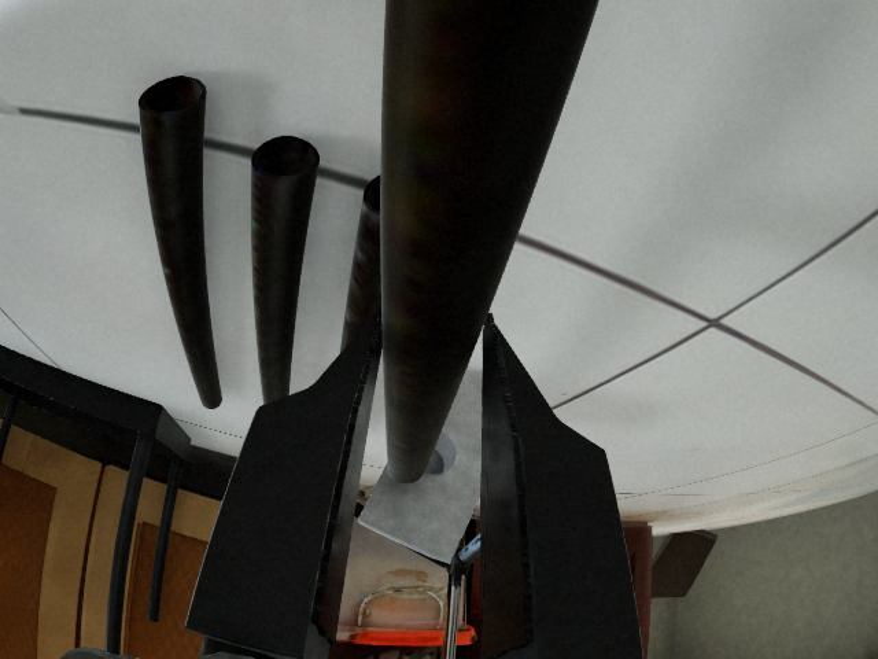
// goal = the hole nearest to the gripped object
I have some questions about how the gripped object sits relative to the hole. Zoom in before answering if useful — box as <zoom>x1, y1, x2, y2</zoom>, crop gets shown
<zoom>320, 400, 490, 570</zoom>
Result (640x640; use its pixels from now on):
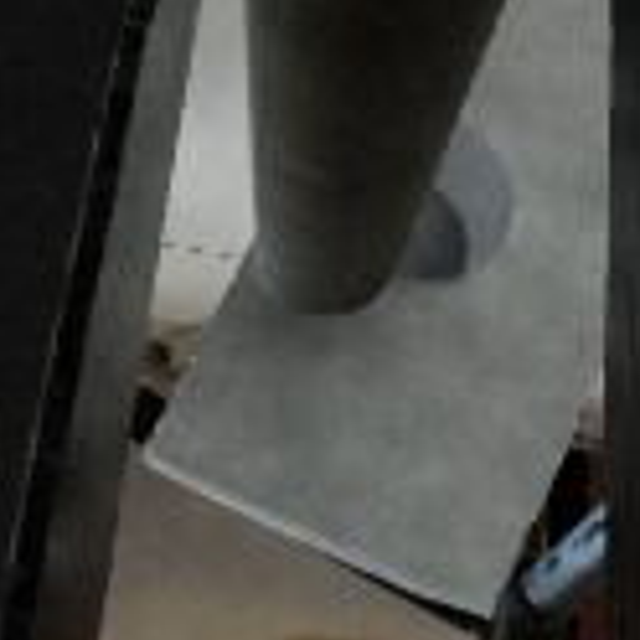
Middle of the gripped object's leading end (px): (325, 249)
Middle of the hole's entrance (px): (428, 201)
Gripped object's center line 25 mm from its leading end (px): (332, 208)
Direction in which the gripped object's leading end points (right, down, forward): [-0.10, 0.49, 0.87]
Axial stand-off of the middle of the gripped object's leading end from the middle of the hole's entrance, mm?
Unclear from nearly end-on: probably 0 to 14 mm. A side view would settle it.
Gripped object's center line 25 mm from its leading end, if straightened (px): (346, 212)
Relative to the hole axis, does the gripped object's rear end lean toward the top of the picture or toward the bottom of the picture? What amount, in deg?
1 degree up
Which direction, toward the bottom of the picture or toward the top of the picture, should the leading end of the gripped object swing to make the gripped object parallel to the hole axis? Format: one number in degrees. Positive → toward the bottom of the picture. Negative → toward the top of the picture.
-1
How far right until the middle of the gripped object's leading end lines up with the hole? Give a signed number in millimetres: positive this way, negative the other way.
+13
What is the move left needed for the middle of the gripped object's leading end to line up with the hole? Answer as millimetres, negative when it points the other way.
-13
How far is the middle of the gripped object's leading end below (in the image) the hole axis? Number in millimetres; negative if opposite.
+7
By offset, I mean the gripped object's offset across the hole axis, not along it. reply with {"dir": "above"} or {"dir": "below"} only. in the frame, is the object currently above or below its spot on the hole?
{"dir": "below"}
